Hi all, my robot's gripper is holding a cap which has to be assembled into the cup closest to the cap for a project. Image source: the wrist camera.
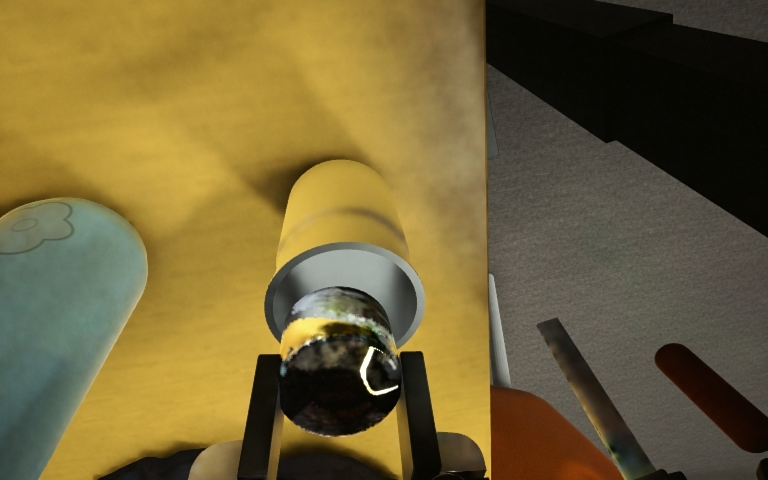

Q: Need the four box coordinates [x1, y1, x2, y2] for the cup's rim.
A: [273, 248, 416, 359]
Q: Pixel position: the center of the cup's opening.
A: (346, 308)
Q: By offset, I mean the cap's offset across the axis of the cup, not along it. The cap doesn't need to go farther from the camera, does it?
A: No, it doesn't.
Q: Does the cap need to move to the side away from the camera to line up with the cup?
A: No
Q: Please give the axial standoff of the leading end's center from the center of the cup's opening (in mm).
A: 7.7 mm
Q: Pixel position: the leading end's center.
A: (337, 332)
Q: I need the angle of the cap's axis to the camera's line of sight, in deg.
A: 34°
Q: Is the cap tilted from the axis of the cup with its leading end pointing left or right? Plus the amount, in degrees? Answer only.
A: Left, 2°
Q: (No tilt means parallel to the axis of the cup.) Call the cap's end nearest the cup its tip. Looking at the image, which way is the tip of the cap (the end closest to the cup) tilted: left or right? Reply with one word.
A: left
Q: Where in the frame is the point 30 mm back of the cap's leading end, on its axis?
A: (341, 391)
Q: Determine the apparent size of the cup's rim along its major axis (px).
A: 144 px
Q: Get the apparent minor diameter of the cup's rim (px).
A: 110 px
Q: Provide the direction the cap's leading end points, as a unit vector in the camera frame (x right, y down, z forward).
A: [-0.13, -0.39, 0.91]
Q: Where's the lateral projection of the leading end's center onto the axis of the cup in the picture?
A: (346, 322)
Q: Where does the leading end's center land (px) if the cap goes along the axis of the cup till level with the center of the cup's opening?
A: (336, 317)
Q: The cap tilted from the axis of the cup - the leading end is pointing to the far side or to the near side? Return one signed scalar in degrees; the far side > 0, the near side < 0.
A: 9
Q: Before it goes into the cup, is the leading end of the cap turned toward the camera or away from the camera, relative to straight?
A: away
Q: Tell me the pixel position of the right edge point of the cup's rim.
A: (416, 304)
